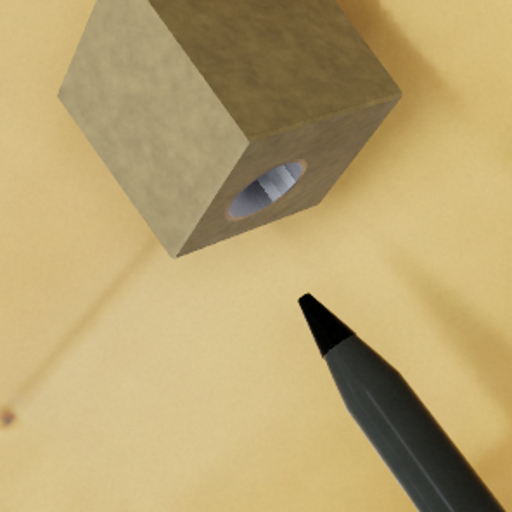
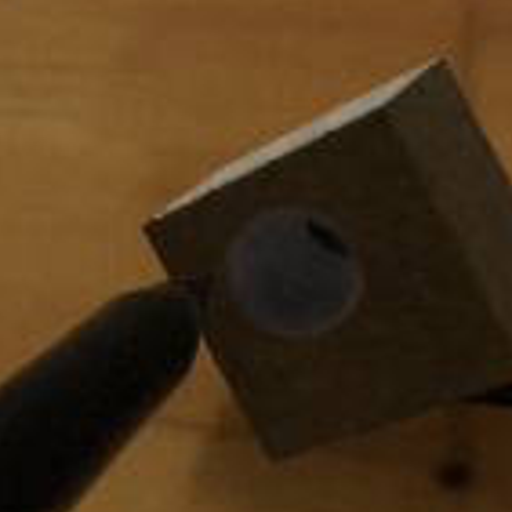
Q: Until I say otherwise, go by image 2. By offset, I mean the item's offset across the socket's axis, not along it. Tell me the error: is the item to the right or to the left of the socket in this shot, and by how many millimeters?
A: To the left, 4.1 millimeters
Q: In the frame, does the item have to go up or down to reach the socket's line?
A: It has to go down in the frame.
